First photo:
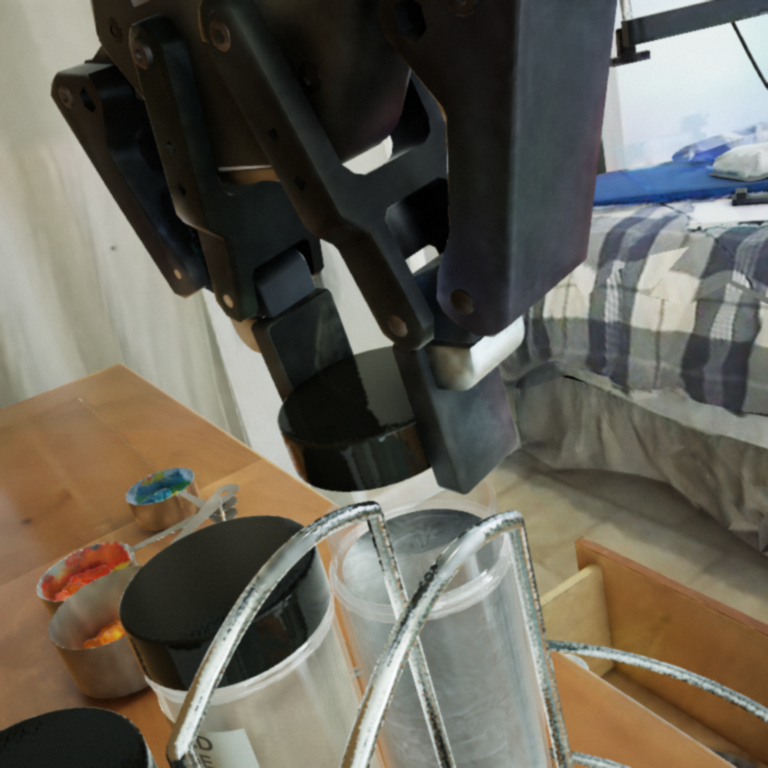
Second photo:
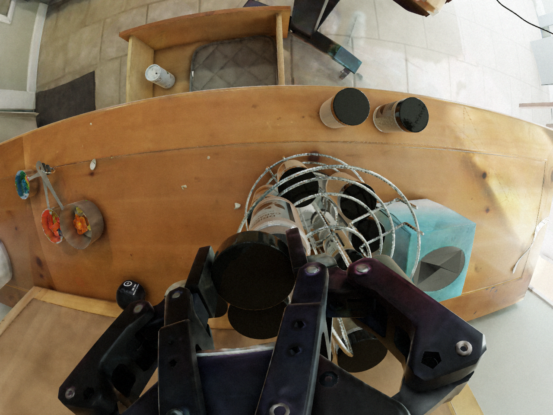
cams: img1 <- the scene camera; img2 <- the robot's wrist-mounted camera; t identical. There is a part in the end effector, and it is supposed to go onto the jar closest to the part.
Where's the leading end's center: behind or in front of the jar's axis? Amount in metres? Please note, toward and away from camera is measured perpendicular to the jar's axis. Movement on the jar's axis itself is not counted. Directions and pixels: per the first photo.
0.014 m behind
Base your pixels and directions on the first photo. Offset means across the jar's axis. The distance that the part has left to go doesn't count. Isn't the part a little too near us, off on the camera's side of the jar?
No
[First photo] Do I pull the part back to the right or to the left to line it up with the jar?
right
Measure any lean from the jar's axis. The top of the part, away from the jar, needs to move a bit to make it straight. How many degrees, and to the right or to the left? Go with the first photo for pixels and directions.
4° to the right
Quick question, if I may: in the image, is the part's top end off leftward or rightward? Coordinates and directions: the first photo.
It is off 4° leftward.
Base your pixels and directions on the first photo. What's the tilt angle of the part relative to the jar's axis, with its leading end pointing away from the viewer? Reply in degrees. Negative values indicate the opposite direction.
5
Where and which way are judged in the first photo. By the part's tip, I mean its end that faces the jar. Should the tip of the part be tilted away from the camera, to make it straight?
No
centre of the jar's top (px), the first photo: [408, 506]
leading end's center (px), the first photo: [381, 434]
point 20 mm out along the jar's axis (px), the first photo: [389, 429]
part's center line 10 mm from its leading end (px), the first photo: [369, 399]
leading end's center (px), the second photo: [253, 266]
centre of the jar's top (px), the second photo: [277, 262]
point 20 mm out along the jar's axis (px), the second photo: [278, 280]
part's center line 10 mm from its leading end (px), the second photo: [253, 276]
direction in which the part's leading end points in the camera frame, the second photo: [-0.06, -0.36, 0.93]
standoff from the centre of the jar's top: 0.013 m
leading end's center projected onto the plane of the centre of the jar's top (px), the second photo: [255, 256]
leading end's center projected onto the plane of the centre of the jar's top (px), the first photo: [393, 479]
